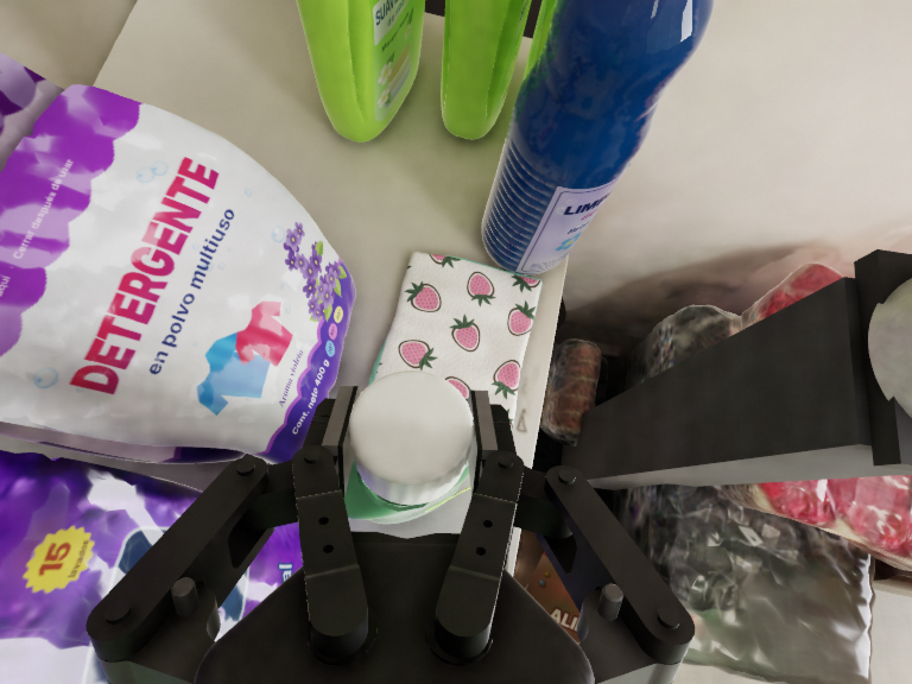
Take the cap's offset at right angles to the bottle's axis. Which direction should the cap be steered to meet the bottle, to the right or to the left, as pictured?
It should be steered to the left.
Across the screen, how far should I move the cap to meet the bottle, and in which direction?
3.1 mm to the left
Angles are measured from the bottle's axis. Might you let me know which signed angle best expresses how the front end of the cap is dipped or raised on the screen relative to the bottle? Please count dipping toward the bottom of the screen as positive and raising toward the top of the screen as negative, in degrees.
+10°
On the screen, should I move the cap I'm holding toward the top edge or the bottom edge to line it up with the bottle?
bottom
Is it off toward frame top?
Yes
